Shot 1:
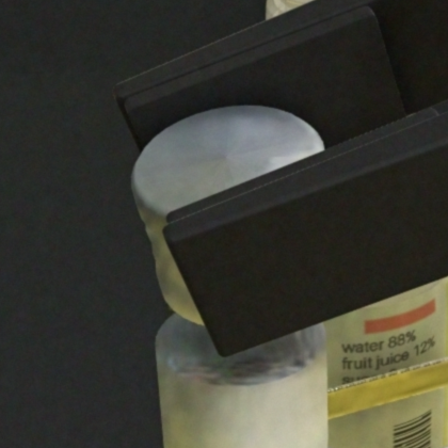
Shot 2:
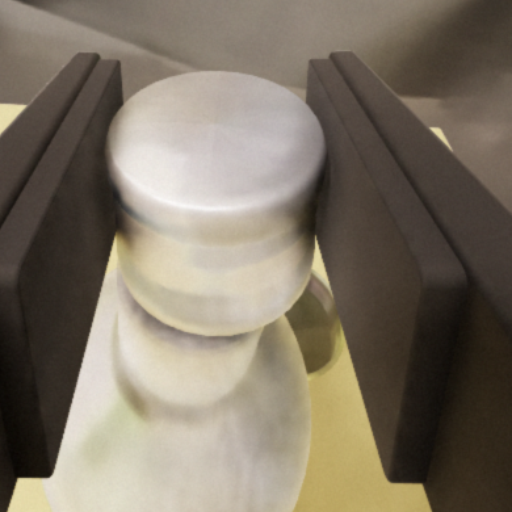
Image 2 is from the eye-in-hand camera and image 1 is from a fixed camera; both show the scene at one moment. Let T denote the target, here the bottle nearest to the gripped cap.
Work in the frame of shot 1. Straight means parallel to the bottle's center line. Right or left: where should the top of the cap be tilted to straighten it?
right
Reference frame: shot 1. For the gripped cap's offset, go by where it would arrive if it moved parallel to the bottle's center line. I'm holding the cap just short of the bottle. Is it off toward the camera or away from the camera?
It's off away from the camera.
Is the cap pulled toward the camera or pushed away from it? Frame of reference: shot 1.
pushed
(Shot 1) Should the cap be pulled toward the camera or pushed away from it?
pulled
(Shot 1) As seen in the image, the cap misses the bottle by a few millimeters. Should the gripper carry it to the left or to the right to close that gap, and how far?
To the left, 2.4 mm
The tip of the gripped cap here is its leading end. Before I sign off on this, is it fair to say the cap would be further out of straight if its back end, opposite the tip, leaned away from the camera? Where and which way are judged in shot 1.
No
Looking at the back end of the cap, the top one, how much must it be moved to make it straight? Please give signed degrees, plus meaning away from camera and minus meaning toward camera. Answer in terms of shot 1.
+8°
